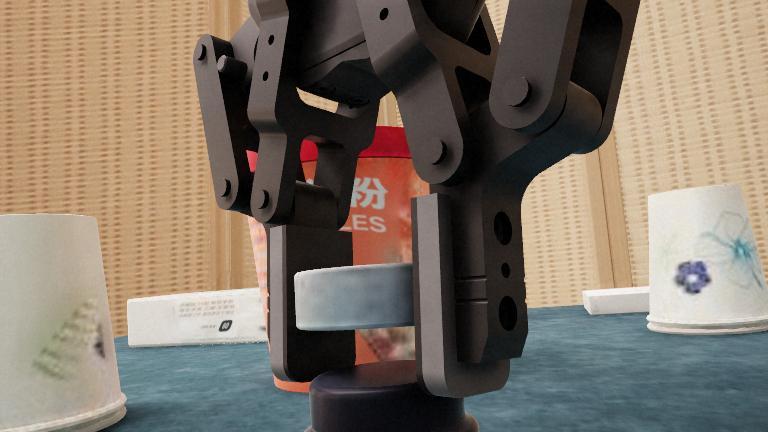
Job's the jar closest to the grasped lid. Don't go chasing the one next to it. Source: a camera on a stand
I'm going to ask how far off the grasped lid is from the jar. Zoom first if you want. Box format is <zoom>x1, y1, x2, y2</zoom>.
<zoom>210, 160, 480, 430</zoom>
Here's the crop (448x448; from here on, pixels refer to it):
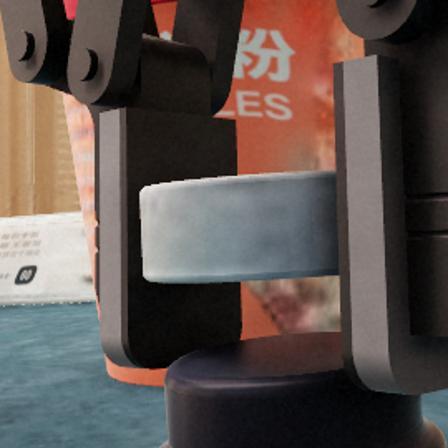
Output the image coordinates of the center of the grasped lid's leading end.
(291, 270)
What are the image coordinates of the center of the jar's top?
(289, 352)
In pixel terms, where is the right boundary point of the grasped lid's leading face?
(437, 260)
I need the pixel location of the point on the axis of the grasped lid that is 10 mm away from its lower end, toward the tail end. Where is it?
(286, 197)
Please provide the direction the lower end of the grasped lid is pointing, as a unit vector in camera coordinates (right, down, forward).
[0.06, 0.99, -0.13]
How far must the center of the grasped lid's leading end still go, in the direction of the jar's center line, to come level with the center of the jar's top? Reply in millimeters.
11.1 mm
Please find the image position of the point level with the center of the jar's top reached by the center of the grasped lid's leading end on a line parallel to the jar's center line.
(298, 352)
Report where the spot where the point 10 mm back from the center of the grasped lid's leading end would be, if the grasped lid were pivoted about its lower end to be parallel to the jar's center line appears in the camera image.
(285, 197)
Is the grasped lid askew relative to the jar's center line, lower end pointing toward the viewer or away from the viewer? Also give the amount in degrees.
3° toward
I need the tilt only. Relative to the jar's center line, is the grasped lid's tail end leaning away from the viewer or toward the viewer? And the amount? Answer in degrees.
3° away
